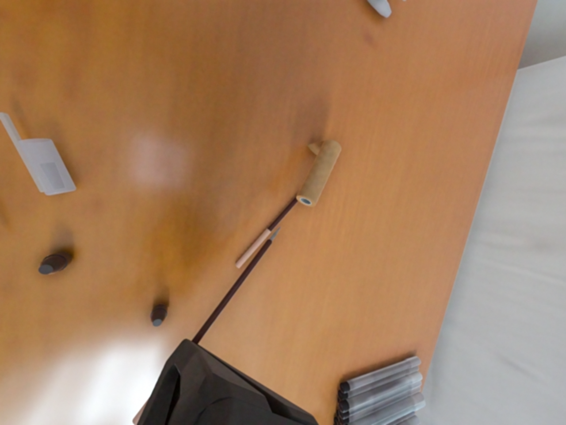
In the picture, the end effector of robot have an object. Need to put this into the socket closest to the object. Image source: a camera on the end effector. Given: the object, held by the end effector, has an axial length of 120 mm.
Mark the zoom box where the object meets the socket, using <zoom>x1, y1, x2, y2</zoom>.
<zoom>240, 170, 340, 270</zoom>
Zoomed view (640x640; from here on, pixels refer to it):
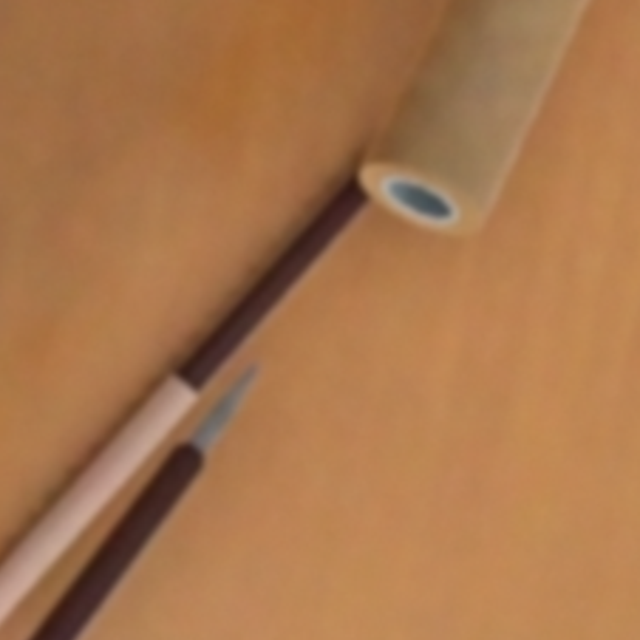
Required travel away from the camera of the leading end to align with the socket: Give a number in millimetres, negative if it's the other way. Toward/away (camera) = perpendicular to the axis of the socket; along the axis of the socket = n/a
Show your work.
Leading end at (259,361), socket at (419,200)
Gap along the axis ≈ 19.3 mm
Pushed straight in, it lands at (340,201)
Its miss has a component of 35.9 px away from the camera
Scale that way ≈ 3.45 px/mm
Offset = 35.9 / 3.45 = 10.4 mm
Final answer: -10.4
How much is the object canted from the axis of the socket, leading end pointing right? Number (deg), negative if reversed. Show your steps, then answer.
Leading end at (259,361)
30 mm back along its center line: (76,607)
If it were straight, that would be at (121,635)
The difference has a component of 52.6 px left
At about 10.46 px/mm, that's 52.6 / 10.46 = 5.0 mm
Its rear end leans asin(5.0 / 30) = 10° that way, so its leading end points right
Final answer: 10
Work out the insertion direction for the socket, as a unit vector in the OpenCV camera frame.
[0.44, -0.86, 0.27]
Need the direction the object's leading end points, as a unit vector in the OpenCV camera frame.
[0.58, -0.76, 0.28]
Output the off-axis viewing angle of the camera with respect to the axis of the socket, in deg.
69°
